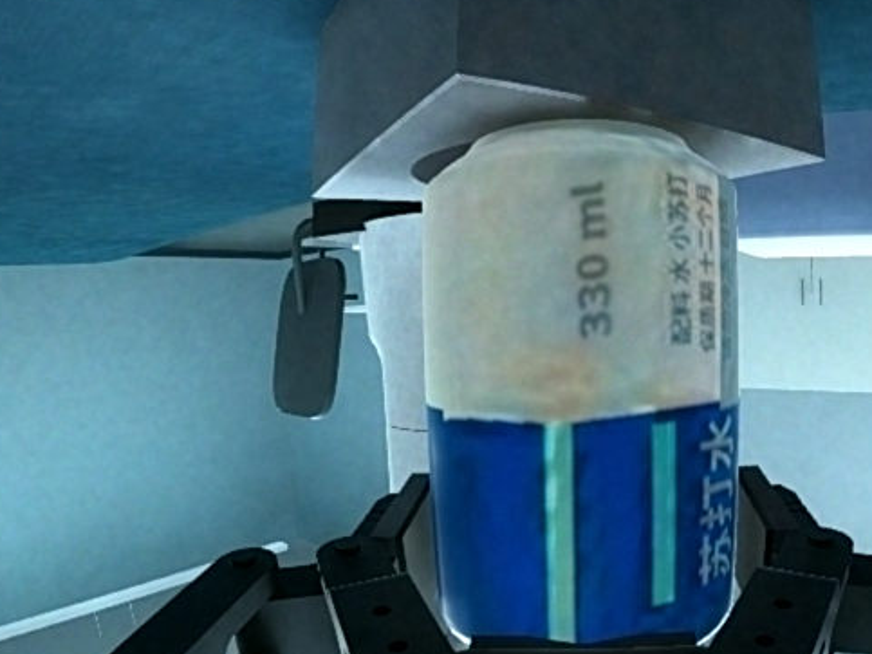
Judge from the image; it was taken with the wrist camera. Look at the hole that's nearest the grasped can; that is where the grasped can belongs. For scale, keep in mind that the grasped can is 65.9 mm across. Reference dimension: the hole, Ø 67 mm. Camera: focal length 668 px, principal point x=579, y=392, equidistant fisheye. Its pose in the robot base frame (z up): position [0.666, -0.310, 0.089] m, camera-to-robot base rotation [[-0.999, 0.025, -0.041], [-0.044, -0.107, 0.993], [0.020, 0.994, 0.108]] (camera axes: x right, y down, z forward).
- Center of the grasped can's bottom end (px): x=578, y=151
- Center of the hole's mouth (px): x=546, y=171
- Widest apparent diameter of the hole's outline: 272 px
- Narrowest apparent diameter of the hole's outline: 61 px
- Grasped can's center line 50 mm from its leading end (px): x=582, y=383
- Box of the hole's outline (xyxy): [410, 134, 682, 196]
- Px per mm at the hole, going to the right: 4.0
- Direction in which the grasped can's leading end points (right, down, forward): [-0.02, -0.99, -0.10]
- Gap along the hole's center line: 0.8 mm
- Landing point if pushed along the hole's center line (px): x=578, y=147
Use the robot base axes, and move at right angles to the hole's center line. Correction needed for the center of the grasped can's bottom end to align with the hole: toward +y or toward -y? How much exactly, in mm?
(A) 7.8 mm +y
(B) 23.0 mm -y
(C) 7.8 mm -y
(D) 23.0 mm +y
D
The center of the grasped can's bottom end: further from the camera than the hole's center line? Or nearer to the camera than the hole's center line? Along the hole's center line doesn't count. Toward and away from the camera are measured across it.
Nearer
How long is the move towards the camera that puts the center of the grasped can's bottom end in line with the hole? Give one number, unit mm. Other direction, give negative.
-22.9
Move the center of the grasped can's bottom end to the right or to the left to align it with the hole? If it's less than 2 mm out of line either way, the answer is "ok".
Left
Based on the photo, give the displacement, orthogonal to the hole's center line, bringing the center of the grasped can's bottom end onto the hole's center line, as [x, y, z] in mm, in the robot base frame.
[6.9, 23.0, 0.0]
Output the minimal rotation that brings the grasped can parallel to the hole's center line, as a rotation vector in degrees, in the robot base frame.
[0, 0, 0]
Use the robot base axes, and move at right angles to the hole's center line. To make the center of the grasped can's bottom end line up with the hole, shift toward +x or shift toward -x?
+x
